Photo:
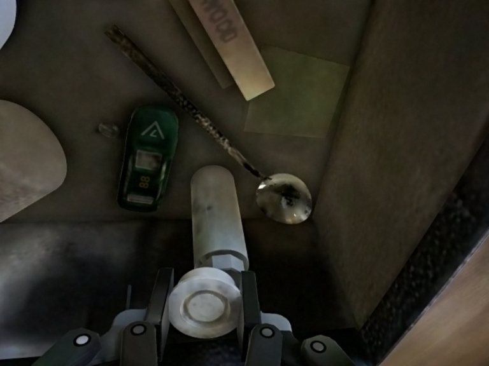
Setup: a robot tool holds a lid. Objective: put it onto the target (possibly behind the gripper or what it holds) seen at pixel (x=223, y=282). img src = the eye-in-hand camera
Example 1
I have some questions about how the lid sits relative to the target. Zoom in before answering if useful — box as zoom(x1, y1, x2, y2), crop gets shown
zoom(140, 226, 280, 366)
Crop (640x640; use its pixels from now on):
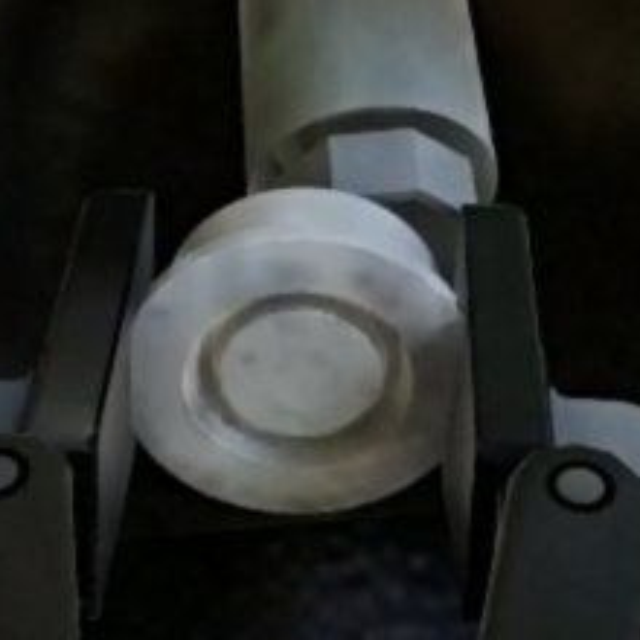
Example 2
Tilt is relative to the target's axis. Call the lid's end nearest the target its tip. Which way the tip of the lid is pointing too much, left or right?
It points too much to the right.
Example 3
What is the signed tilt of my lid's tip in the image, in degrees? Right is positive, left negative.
4.7°
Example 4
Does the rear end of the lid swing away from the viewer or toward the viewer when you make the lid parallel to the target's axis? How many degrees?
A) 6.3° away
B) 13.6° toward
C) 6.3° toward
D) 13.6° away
D
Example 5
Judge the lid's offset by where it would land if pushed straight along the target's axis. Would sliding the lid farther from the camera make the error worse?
No
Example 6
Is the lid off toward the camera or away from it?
toward
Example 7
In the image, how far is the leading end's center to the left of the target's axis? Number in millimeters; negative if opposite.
8.3
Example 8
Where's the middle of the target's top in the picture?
(380, 258)
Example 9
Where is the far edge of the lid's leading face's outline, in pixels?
(312, 402)
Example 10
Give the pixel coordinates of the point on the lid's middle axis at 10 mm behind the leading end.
(300, 366)
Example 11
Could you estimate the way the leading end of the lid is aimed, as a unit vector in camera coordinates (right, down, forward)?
[-0.04, -0.43, 0.90]
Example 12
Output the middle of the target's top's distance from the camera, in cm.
19.8 cm
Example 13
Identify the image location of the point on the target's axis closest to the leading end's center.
(386, 305)
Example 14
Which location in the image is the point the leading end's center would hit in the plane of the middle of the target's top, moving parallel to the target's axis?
(301, 249)
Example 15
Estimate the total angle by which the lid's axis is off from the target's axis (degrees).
14.4°
